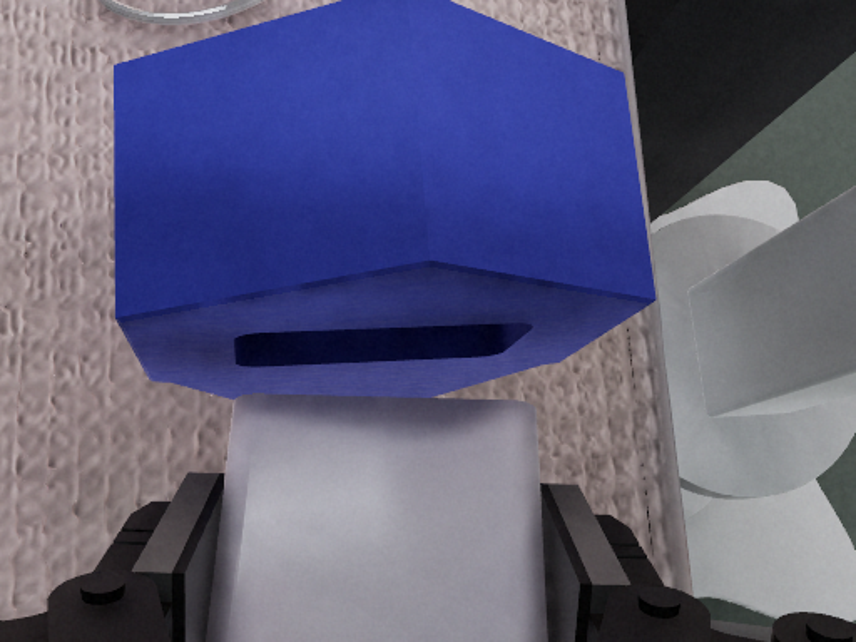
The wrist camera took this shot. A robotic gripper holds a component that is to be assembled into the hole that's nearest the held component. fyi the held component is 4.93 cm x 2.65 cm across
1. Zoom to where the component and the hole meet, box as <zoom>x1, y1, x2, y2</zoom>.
<zoom>150, 112, 680, 642</zoom>
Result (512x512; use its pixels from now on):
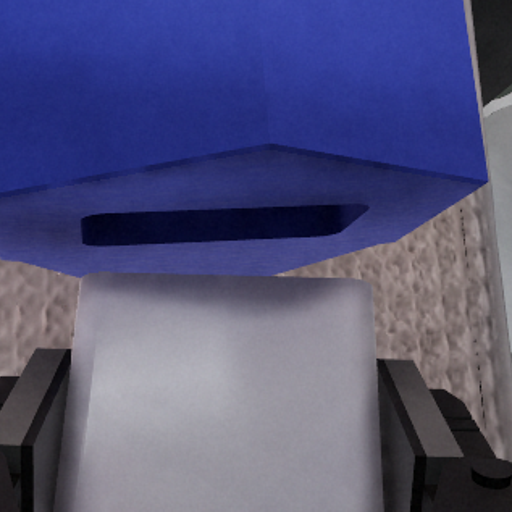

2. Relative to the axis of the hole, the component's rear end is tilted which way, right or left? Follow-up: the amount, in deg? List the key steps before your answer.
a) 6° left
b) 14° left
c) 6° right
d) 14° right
Leading end at (227, 305)
30 mm back along its center line: (221, 479)
If it were straight, that would be at (239, 482)
The difference has a component of 17.8 px left
At about 6.06 px/mm, that's 17.8 / 6.06 = 2.9 mm
Its rear end leans asin(2.9 / 30) = 6° that way, so its leading end points right
Answer: a

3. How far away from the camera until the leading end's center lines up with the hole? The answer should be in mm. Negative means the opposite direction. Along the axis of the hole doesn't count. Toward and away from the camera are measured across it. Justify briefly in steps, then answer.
Leading end at (227, 305), hole at (222, 226)
Gap along the axis ≈ 14.8 mm
Pushed straight in, it lands at (221, 224)
Its miss has a component of 1.9 px toward the camera
Scale that way ≈ 1.15 px/mm
Offset = 1.9 / 1.15 = 1.7 mm
Answer: 1.7

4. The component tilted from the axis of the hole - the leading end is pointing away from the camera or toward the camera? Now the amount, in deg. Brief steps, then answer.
If it were straight, the component would be seen about 83° from end-on
It's seen about 68° from end-on
Its rear end leans 83 - 68 = 15° toward the camera, so its leading end points away from the camera
Answer: Away, 15°

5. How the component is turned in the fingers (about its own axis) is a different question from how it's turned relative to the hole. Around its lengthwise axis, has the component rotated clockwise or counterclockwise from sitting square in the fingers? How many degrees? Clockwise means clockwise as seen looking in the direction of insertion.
Counterclockwise, 1°

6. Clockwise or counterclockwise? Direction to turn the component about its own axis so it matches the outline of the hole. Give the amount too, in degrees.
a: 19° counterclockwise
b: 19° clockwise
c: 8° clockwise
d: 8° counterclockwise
c

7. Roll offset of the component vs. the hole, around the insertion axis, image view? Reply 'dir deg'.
ccw 8
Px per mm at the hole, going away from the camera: 1.1
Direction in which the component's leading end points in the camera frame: [0.01, -0.88, 0.48]
